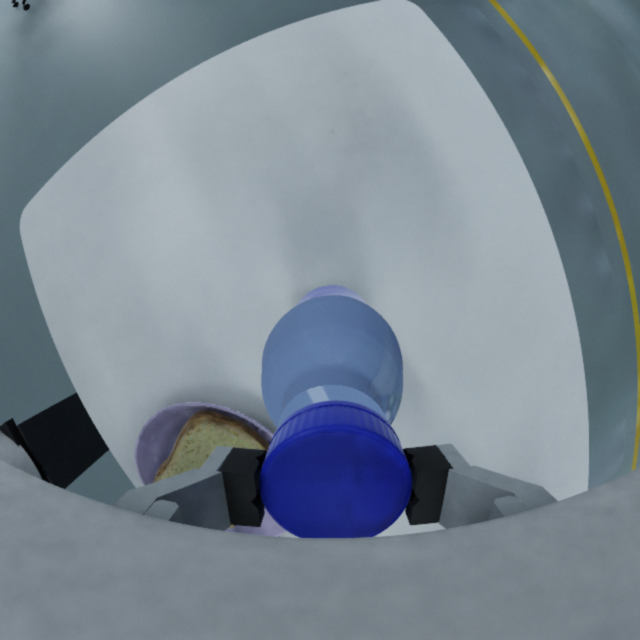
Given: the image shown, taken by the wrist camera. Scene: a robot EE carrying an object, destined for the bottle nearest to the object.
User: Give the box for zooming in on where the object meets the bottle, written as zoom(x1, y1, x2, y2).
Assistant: zoom(210, 310, 460, 560)
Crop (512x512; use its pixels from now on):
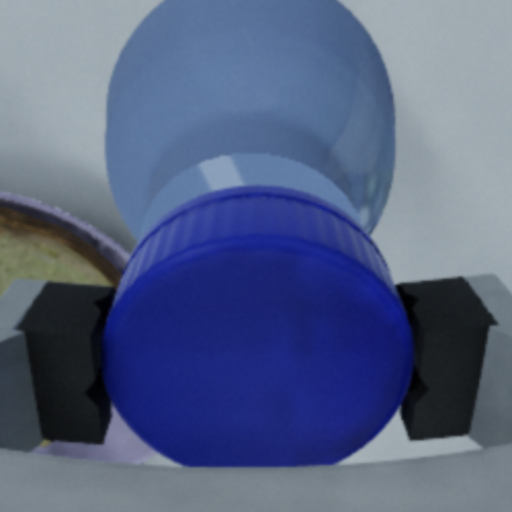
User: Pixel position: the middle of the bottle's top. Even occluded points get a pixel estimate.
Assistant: [254, 257]
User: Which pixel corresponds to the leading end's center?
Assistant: [256, 309]
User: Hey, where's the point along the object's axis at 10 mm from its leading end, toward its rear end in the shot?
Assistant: [256, 345]
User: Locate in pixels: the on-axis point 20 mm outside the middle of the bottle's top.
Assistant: [256, 336]
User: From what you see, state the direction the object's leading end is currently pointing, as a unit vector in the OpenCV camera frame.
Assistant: [0.04, -0.06, 1.00]
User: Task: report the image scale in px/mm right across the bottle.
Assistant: 6.7
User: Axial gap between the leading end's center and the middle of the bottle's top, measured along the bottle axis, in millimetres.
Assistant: 4.5 mm
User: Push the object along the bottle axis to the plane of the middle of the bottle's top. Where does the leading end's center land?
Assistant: [255, 294]
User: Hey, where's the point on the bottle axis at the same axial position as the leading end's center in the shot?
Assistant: [254, 272]
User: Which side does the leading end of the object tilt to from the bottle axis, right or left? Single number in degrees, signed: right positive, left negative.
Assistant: +1
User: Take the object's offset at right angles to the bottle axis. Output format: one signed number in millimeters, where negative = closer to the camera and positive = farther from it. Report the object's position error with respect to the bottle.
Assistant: 6.7
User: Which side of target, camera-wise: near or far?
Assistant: Far.
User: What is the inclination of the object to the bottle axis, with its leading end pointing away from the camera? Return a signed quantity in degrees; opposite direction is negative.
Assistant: +5
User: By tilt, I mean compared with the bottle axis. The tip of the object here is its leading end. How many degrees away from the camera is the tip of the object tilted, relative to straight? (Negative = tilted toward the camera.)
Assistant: 5°
